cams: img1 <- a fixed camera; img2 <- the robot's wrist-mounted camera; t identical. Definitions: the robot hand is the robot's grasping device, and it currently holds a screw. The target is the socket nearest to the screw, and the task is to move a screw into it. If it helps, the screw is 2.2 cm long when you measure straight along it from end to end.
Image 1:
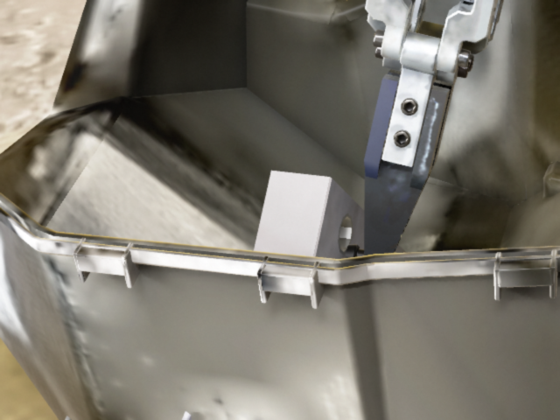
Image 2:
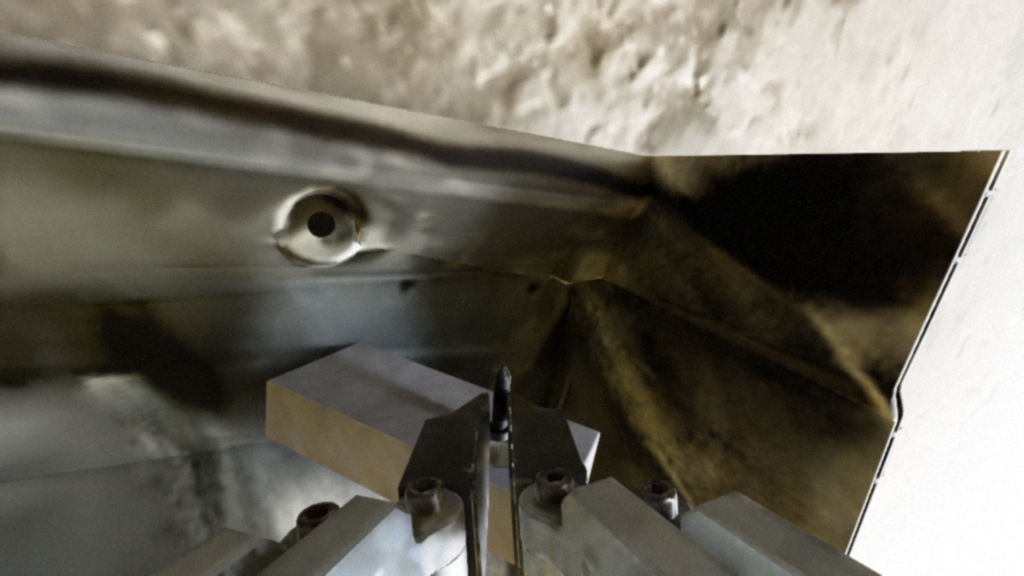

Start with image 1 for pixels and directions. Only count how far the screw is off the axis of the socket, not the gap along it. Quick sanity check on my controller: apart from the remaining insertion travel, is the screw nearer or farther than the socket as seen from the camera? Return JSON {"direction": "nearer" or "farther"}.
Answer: {"direction": "farther"}
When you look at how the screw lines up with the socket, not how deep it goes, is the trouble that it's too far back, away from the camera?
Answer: Yes
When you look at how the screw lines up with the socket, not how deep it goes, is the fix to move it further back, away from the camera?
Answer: No
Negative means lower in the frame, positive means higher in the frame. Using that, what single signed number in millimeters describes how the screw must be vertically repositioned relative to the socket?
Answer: +6.5 mm
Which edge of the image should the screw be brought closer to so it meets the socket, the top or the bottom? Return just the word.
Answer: top
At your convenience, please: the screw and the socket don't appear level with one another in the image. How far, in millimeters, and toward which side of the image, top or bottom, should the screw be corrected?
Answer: Toward the top, 6.5 mm
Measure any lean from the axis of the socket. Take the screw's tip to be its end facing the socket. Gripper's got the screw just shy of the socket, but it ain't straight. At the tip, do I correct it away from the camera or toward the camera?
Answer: Away
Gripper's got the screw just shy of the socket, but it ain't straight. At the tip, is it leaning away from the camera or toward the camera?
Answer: Toward
